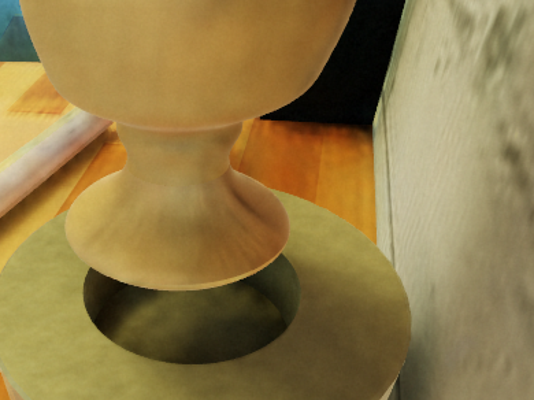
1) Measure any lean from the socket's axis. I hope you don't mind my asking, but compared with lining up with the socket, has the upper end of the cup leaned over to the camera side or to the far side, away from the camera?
Far side
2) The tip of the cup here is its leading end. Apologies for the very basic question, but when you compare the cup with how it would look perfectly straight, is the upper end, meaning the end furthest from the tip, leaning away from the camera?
Yes
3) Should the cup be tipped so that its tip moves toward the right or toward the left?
Its tip should move toward the right.
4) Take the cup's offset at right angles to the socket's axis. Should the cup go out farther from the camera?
No
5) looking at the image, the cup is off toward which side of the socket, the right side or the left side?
the left side
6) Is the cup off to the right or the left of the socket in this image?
The left
